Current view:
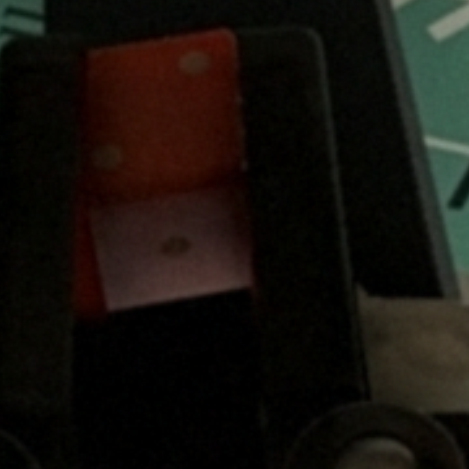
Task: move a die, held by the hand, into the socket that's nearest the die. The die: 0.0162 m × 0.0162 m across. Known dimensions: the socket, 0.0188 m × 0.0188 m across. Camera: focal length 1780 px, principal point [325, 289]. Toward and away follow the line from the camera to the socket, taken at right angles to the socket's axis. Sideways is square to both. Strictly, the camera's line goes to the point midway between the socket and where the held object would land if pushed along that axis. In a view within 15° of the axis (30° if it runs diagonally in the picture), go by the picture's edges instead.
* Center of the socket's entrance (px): [209, 309]
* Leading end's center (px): [168, 231]
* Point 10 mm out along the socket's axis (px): [173, 234]
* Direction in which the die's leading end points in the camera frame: [0.01, 0.58, 0.81]
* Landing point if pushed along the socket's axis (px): [206, 309]

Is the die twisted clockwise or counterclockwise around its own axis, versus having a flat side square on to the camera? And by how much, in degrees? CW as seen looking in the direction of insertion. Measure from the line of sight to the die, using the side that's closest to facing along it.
Counterclockwise, 3 deg

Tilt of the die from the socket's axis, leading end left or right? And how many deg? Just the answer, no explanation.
Left, 11 deg

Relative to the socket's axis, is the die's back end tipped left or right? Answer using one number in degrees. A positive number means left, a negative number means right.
-11

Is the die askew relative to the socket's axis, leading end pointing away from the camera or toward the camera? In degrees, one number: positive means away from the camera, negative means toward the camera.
12

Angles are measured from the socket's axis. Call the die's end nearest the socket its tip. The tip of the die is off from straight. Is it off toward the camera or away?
away

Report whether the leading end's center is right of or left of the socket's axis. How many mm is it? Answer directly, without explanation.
Left, 0.3 mm

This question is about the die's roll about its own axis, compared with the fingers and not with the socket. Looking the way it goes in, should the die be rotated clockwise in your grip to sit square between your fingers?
Yes
